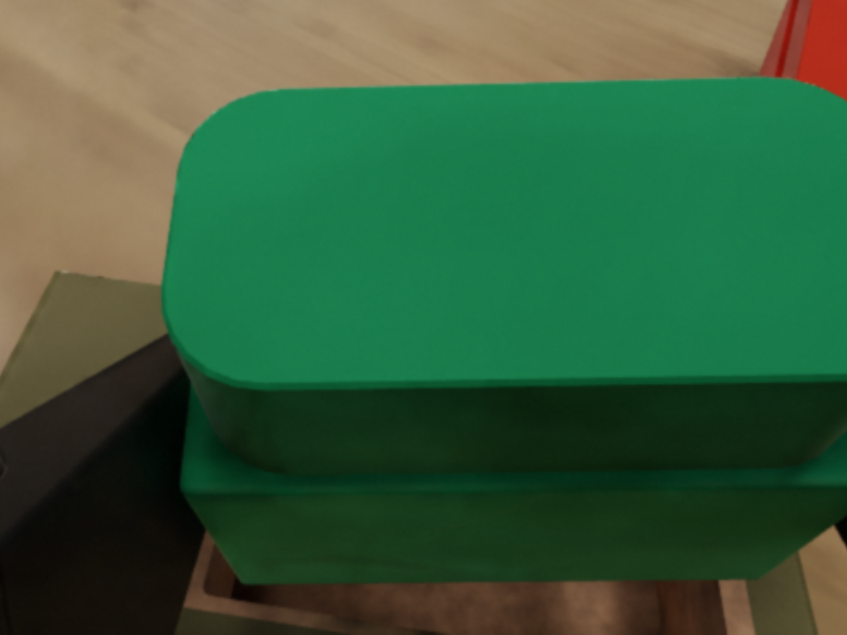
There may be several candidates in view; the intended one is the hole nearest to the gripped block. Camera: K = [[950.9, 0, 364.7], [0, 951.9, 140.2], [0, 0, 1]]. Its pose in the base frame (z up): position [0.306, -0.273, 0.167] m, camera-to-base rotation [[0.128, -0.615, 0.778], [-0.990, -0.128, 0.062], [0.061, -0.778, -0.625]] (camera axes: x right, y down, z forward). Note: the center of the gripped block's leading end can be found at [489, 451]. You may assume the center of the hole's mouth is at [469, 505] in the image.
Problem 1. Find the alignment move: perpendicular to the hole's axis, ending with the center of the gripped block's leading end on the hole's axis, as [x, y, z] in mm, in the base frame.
[1.8, 0.6, 0.0]
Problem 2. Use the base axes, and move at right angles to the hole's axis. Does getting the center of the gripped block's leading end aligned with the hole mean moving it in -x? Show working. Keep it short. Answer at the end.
Move right ≈ -0.9 mm, along [-0.17, -0.98, 0.00]
Move away from the camera ≈ 1.7 mm, along [0.98, -0.17, 0.00]
x: -0.9 × -0.17 + 1.7 × 0.98 = 1.8 mm
Answer: no
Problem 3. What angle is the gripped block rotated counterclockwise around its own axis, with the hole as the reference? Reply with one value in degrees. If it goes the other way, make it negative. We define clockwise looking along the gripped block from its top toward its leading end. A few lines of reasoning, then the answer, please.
Across its leading end, its midline runs from [247, 455] to [735, 448]
Matched to the hole, that would run from [251, 423] to [740, 481]
So it's rolled about 8° counterclockwise
Answer: 8
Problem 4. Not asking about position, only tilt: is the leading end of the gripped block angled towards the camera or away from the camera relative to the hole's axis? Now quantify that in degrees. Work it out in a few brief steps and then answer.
Leading end at [489, 451]
50 mm back along its center line: [528, 265]
If it were straight, that would be at [563, 155]
The difference has a component of 98.4 px towards the camera
At about 7.12 px/mm, that's 98.4 / 7.12 = 13.8 mm
Its top leans asin(13.8 / 50) = 16° that way, so its leading end points away from the camera
Answer: 16 degrees away
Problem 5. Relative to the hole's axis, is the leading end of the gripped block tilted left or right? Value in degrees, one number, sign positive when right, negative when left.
1
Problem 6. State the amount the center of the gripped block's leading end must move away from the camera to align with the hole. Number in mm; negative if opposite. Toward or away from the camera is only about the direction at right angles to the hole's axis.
1.7
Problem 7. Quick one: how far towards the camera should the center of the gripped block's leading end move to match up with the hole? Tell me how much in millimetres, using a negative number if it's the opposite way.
-1.7
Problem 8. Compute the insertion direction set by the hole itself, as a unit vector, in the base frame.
[0.00, 0.00, -1.00]
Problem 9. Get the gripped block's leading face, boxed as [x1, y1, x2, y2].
[238, 335, 765, 585]
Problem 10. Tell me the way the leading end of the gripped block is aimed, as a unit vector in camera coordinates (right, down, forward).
[0.04, 0.59, 0.81]
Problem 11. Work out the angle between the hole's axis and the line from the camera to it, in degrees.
32
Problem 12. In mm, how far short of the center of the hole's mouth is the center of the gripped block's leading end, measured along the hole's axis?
16.2 mm
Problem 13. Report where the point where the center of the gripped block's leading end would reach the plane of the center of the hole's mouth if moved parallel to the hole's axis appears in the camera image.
[472, 517]
